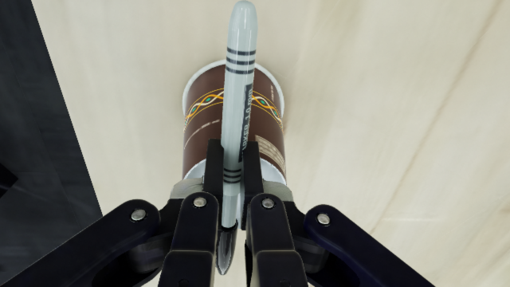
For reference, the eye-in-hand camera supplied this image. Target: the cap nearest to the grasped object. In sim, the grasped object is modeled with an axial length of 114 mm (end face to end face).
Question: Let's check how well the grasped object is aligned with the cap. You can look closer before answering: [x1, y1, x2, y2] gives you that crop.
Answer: [170, 150, 270, 250]
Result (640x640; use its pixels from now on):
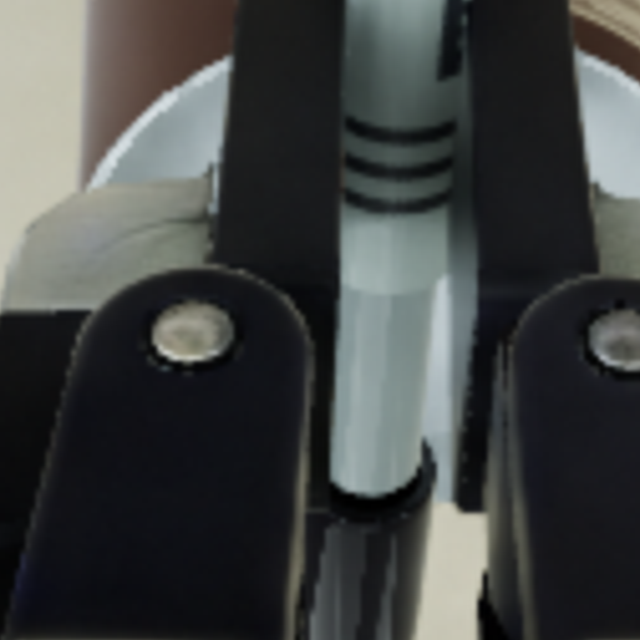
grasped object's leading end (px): (370, 454)
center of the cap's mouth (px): (368, 465)
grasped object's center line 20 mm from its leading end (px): (383, 297)
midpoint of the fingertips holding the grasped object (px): (402, 38)
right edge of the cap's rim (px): (425, 469)
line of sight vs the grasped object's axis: 39°
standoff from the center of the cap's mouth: 4 mm
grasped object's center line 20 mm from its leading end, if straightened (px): (386, 296)
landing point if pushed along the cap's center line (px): (368, 482)

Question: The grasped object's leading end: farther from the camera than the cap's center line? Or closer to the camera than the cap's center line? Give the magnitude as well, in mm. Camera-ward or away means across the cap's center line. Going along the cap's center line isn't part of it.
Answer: 2 mm closer

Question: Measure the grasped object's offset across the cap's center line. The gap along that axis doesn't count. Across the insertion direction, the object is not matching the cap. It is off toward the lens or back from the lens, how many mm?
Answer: Toward the lens, 2 mm.
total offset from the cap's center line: 2 mm
